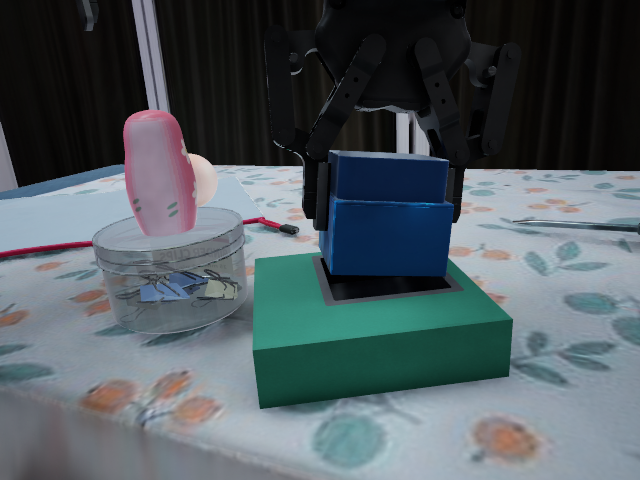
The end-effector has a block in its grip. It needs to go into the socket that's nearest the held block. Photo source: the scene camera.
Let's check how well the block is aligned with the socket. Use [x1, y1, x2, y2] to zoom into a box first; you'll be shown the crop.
[280, 120, 540, 380]
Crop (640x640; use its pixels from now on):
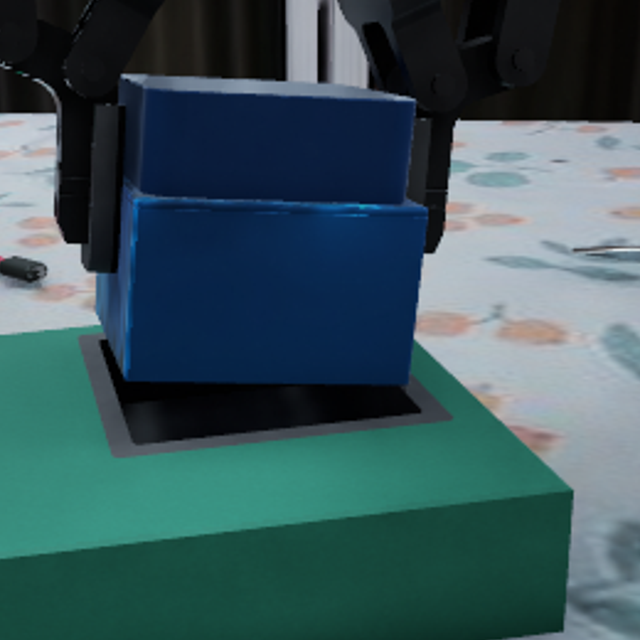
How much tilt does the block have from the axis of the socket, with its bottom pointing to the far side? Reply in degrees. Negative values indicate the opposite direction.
-6
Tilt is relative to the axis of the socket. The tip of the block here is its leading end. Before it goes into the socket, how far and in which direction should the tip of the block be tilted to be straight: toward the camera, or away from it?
6° away from the camera
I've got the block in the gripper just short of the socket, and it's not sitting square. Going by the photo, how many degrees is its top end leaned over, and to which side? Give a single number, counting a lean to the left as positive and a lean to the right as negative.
-6°
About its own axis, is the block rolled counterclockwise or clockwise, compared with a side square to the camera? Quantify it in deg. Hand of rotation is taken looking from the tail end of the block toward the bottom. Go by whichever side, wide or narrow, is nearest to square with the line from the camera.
counterclockwise, 14°
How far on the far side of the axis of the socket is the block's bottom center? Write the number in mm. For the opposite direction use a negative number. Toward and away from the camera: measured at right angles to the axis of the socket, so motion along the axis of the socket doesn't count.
2.0
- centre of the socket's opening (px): [245, 373]
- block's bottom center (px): [237, 343]
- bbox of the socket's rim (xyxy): [98, 315, 424, 445]
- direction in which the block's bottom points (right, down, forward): [-0.05, 0.97, 0.23]
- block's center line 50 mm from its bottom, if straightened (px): [231, 136]
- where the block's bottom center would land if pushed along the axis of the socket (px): [238, 369]
